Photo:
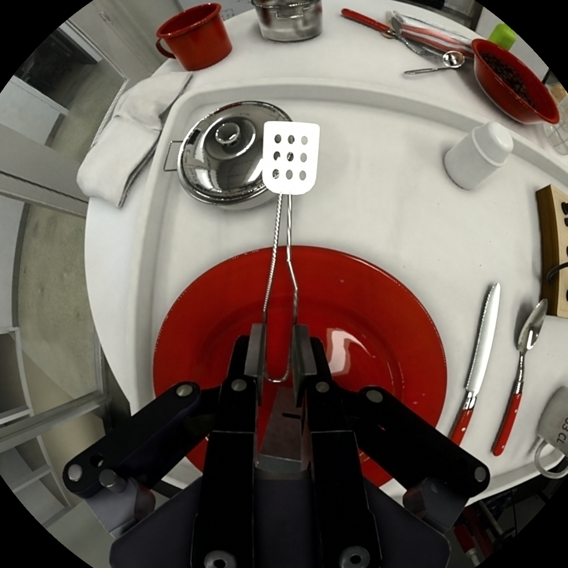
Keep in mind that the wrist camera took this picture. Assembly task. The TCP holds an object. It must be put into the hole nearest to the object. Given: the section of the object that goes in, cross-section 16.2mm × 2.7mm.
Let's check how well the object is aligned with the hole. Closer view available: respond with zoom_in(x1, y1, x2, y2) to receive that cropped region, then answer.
zoom_in(180, 280, 370, 470)
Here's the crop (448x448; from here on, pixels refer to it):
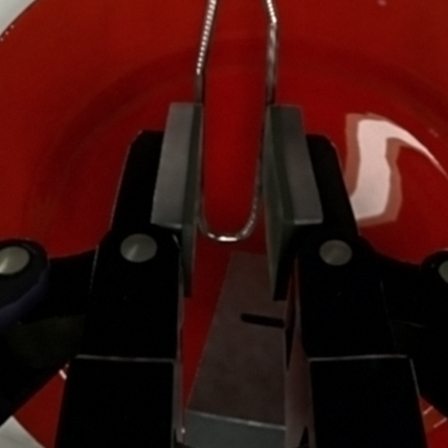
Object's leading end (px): (224, 241)
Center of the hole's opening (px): (271, 322)
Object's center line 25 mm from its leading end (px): (231, 155)
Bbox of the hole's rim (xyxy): [239, 313, 303, 329]
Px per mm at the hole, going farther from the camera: 2.7
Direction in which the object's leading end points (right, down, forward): [-0.07, 0.96, 0.26]
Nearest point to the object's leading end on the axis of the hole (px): (281, 260)
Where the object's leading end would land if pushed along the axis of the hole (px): (220, 303)
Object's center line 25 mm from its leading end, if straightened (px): (231, 157)
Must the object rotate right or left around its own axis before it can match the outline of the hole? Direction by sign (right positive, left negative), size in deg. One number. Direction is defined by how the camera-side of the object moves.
-10
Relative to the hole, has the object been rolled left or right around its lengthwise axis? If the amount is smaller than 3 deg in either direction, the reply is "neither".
Right
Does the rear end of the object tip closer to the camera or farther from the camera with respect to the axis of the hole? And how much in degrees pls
1 deg farther
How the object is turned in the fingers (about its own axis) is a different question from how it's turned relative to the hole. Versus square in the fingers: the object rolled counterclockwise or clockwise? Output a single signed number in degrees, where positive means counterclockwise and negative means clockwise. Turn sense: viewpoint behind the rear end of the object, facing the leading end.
-1
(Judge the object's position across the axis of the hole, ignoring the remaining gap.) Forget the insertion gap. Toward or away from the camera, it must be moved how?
Toward the camera
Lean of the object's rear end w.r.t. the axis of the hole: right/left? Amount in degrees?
0 deg
